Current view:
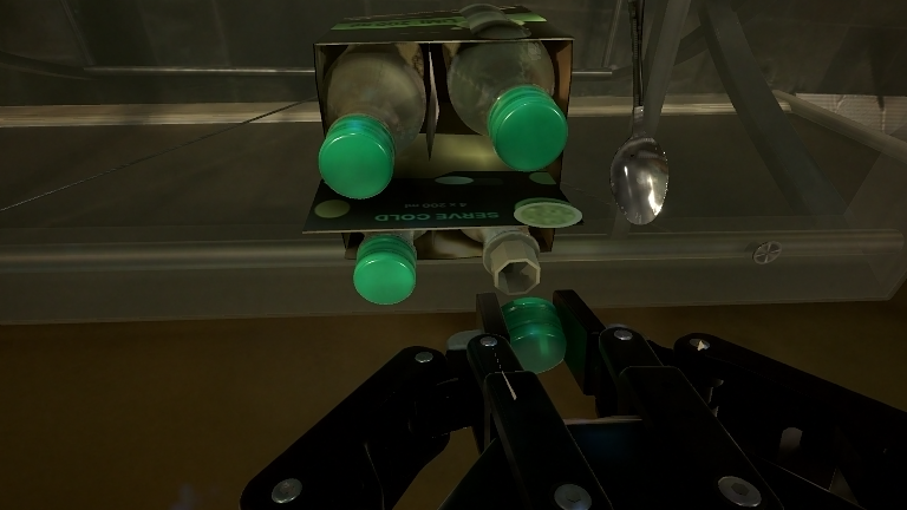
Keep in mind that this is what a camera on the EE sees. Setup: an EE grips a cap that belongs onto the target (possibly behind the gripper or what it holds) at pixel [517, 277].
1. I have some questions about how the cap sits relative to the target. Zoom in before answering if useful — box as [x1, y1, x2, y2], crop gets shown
[460, 240, 610, 390]
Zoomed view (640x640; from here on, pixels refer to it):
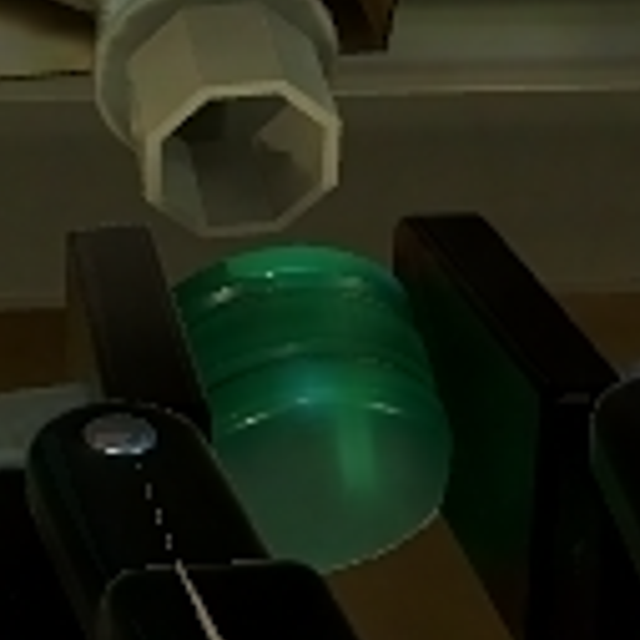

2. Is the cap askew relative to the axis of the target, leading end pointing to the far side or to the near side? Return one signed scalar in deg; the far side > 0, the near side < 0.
-6.7

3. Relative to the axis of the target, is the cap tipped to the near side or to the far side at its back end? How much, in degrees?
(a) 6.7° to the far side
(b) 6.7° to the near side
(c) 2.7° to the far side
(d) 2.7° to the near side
a
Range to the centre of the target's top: 18.6 cm
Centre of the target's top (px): (241, 162)
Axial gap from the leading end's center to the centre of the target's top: 22 mm
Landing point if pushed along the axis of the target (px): (228, 180)
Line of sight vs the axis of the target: 39.9°
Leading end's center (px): (271, 337)

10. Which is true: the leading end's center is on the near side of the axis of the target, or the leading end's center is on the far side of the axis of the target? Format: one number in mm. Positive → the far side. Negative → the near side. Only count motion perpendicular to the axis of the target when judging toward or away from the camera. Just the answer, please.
2

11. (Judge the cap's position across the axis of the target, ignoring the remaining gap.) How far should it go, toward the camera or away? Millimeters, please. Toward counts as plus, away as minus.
+2 mm
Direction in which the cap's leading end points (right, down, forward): [-0.06, -0.67, 0.74]

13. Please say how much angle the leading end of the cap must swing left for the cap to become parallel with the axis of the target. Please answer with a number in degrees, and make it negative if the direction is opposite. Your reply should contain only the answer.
2.1

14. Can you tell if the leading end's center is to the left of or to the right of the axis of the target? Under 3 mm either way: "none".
none

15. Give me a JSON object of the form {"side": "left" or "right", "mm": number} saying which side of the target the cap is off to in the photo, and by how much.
{"side": "left", "mm": 2}
